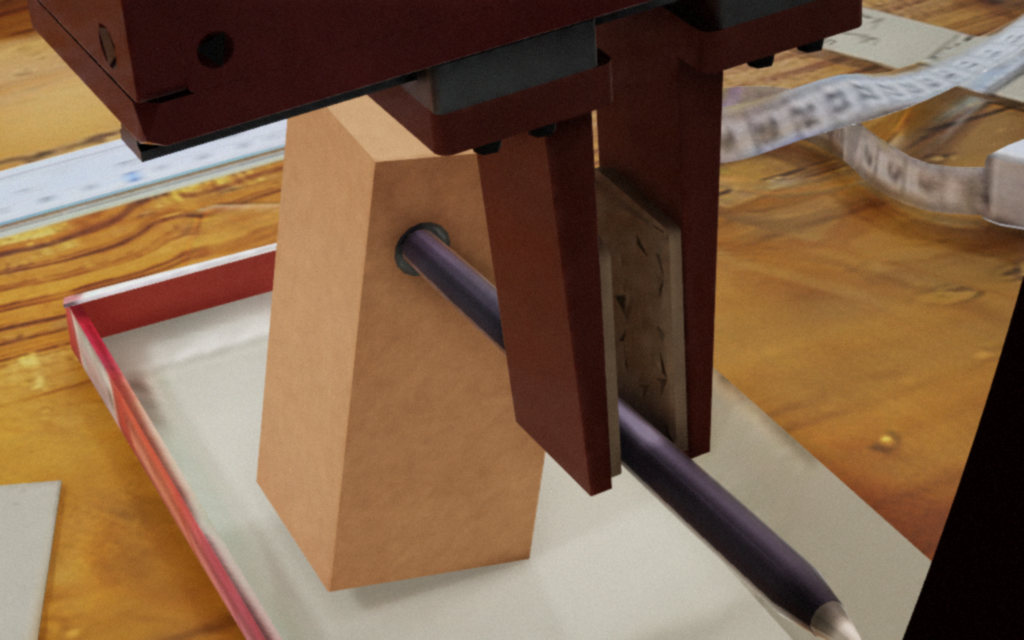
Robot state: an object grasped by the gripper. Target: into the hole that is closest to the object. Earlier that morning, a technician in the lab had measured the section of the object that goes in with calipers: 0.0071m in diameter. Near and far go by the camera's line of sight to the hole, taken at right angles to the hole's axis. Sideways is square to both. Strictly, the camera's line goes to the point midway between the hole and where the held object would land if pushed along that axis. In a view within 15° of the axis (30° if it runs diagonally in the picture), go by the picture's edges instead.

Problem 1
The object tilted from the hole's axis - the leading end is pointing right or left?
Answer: Left
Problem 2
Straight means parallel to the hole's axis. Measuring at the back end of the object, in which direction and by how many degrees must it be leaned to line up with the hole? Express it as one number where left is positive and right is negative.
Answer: +4°
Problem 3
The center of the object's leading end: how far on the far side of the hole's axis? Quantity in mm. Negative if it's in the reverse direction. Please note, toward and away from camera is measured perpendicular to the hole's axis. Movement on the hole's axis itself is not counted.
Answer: -2
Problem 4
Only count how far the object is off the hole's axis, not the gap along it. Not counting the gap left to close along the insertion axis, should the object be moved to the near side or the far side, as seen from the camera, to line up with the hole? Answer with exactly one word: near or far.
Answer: far
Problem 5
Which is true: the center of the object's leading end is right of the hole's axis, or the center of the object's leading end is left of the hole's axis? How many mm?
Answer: 0 mm
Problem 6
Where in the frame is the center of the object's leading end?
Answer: (415, 244)
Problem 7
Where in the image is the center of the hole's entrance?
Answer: (422, 249)
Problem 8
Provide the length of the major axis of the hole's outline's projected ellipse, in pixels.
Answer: 52
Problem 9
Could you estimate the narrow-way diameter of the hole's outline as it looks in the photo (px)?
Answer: 41
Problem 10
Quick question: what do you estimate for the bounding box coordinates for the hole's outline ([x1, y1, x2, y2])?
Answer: [398, 226, 446, 272]
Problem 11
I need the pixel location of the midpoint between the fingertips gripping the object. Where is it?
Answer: (610, 430)
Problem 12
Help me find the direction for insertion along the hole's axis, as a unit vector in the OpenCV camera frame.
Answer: [-0.42, -0.47, 0.77]
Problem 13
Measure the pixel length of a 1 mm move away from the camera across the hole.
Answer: 4.7
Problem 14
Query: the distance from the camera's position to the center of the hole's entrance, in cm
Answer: 41.9 cm
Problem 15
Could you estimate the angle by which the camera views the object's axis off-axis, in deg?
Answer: 37
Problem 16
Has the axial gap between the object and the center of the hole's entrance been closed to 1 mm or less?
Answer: Yes
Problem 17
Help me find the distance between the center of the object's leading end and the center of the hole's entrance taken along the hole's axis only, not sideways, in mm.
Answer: 1
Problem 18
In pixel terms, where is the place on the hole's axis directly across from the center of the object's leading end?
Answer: (423, 250)
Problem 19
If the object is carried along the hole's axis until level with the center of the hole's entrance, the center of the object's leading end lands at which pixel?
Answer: (414, 242)
